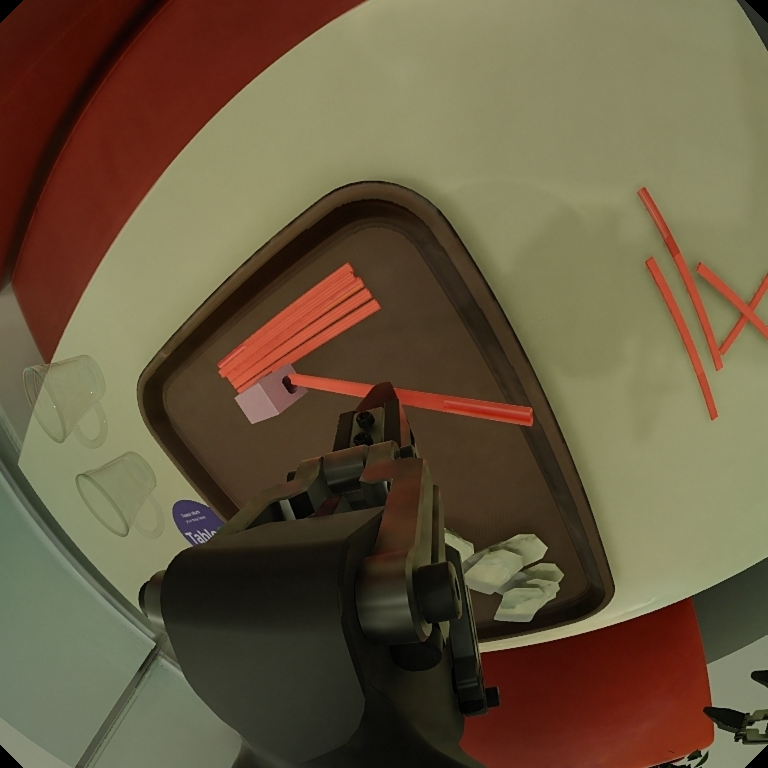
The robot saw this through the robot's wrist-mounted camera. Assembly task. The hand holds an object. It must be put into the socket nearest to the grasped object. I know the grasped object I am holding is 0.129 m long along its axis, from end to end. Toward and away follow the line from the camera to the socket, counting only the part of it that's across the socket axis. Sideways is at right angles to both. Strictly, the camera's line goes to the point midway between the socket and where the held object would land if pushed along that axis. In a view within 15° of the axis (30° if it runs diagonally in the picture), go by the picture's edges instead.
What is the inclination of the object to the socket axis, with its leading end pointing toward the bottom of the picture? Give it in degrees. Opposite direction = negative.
-19
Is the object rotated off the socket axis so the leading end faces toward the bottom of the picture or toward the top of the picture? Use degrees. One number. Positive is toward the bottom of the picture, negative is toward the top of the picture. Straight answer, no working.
-19
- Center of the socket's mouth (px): [289, 384]
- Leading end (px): [291, 378]
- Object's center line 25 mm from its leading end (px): [320, 383]
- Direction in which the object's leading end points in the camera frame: [-0.74, -0.10, 0.66]
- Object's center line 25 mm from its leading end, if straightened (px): [314, 367]
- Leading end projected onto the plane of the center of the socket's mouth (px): [287, 381]
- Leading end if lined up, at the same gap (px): [294, 382]
